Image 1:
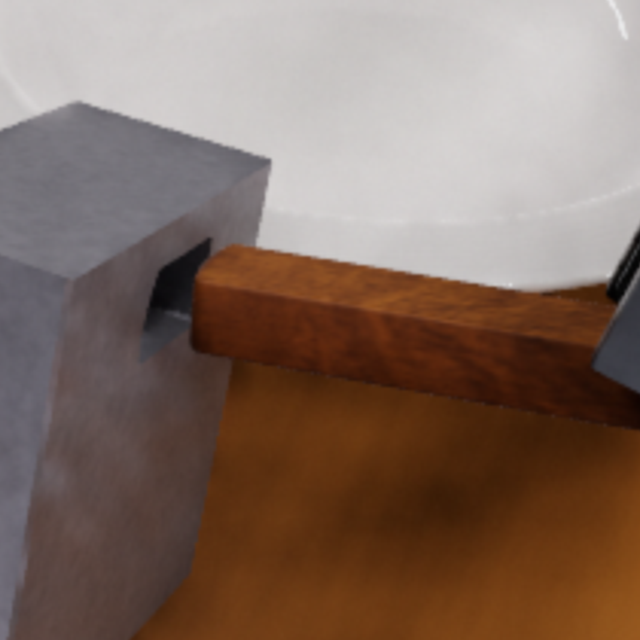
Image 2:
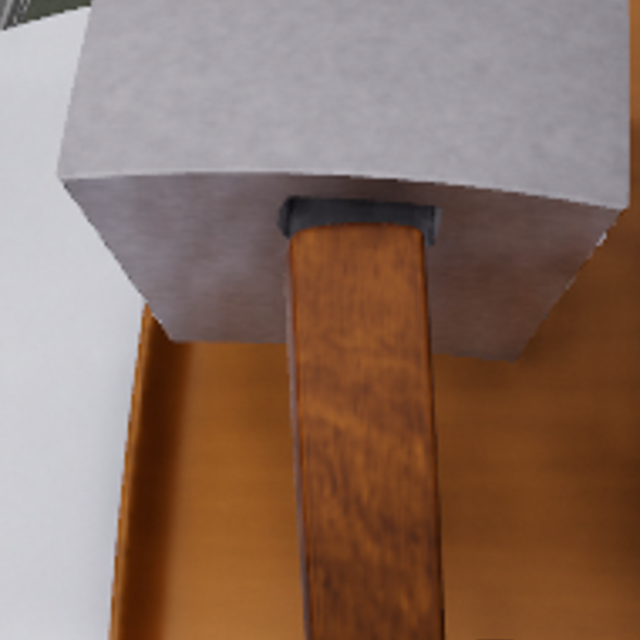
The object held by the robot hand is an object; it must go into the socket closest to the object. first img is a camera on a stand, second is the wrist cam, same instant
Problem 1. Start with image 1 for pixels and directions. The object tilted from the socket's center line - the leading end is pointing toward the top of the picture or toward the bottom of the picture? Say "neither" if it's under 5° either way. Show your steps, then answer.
Leading end at [200, 294]
30 mm back along its center line: [437, 335]
If it were straight, that would be at [426, 371]
The difference has a component of 37.7 px toward the top of the picture
At about 8.32 px/mm, that's 37.7 / 8.32 = 4.5 mm
Its rear end leans asin(4.5 / 30) = 9° that way, so its leading end points toward the bottom of the picture
Final answer: down

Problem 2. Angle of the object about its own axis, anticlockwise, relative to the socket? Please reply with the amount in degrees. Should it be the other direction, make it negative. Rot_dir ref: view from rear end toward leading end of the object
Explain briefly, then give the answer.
Across its leading end, its midline runs from [198, 329] to [202, 259]
Matched to the socket, that would run from [198, 330] to [203, 259]
So it's rolled about 2° anticlockwise
Final answer: 2

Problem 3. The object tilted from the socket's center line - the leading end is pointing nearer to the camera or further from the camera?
nearer

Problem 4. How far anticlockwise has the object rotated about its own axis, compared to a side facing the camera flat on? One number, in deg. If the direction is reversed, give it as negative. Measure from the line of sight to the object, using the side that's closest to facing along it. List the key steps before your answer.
Across its leading end, its midline runs from [198, 329] to [202, 259]
Square to the camera, that would run from [194, 332] to [206, 257]
So it's rolled about 23° anticlockwise
Final answer: 23

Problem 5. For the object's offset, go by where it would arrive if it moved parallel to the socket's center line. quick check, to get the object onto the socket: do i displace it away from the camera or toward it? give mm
away from the camera, 1.1 mm
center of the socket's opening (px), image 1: [175, 299]
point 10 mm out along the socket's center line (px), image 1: [247, 323]
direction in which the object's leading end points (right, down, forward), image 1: [-0.95, -0.13, 0.29]
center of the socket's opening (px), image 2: [357, 221]
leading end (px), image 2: [351, 239]
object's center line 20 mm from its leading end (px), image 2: [360, 393]
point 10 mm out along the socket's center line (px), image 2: [350, 295]
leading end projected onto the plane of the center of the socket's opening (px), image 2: [354, 215]
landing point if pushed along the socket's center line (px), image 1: [177, 286]
